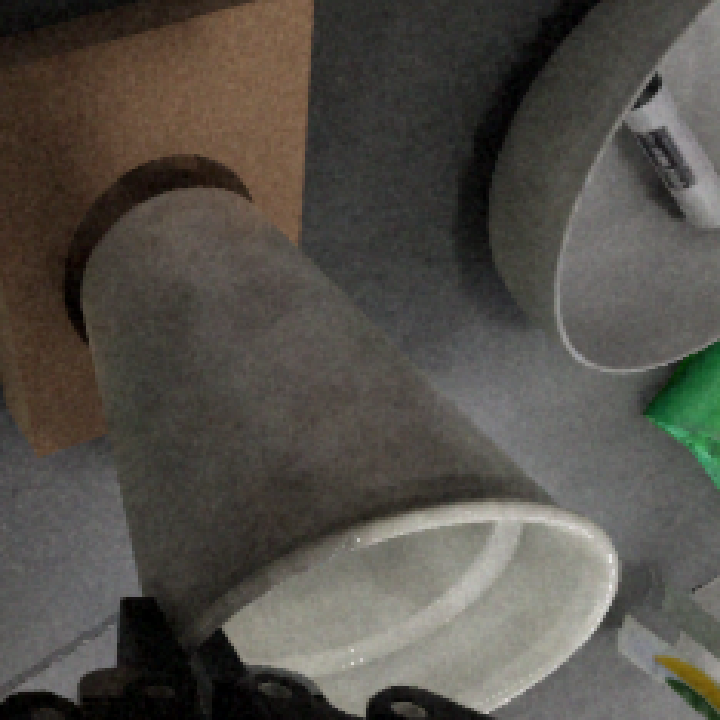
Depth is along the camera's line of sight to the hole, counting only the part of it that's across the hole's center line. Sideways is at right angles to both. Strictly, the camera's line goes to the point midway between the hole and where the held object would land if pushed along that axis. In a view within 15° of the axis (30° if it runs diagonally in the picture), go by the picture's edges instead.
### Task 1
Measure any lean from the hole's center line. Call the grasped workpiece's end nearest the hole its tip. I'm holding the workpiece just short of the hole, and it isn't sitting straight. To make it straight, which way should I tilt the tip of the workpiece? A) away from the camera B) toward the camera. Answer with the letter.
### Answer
B
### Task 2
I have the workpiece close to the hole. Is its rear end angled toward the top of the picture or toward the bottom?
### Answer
Bottom
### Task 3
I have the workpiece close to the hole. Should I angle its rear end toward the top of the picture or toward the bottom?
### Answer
Top
